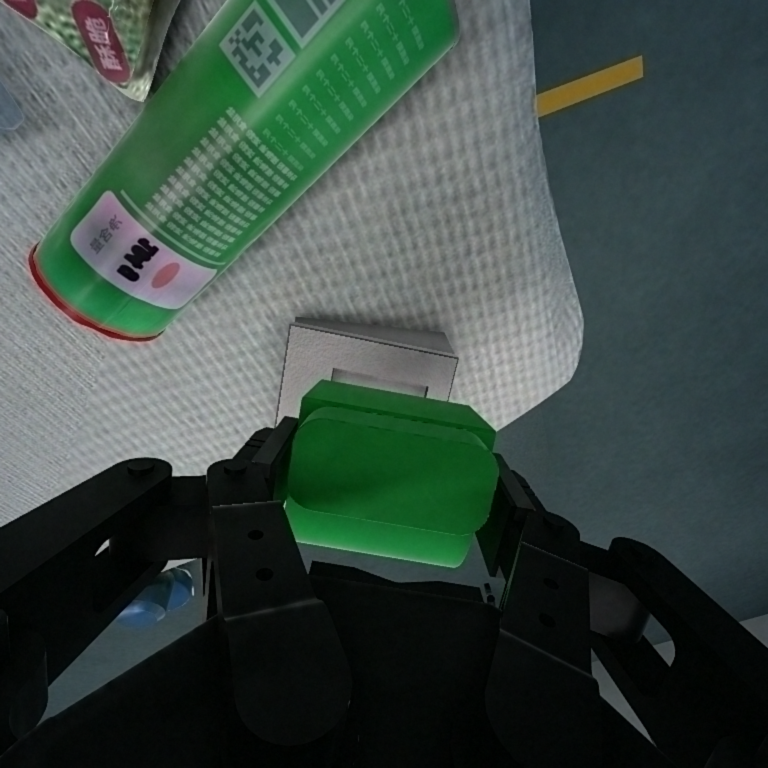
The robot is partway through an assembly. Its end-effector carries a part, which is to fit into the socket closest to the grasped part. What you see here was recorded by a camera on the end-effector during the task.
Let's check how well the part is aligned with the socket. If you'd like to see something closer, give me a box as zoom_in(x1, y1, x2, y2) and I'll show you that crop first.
zoom_in(190, 230, 610, 650)
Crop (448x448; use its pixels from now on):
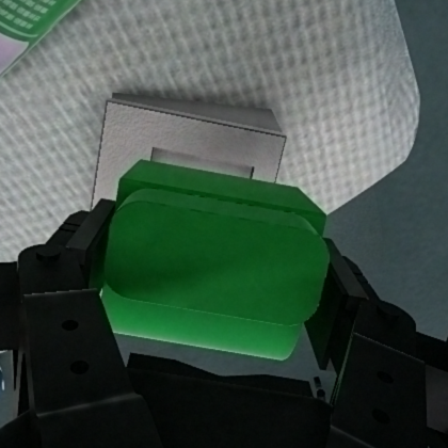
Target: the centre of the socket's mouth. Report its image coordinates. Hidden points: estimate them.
(194, 203)
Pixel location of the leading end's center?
(205, 246)
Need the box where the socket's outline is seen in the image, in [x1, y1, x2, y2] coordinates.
[136, 146, 254, 257]
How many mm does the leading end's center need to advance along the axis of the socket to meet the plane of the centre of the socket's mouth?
96.4 mm
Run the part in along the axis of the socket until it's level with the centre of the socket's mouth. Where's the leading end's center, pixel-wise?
(206, 180)
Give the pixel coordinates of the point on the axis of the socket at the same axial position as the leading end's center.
(186, 281)
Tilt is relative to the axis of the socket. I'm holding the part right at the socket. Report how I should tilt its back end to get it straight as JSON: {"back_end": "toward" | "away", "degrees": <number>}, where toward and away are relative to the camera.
{"back_end": "away", "degrees": 4}
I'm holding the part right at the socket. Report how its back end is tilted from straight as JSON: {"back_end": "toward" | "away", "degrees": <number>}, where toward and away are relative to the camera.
{"back_end": "toward", "degrees": 4}
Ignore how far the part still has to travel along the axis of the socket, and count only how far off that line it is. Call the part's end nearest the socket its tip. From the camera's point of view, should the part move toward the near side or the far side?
Toward the far side.
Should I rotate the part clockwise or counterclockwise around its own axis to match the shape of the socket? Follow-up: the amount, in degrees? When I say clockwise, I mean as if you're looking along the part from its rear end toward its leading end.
clockwise, 1 degree
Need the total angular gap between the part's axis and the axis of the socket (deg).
4 degrees
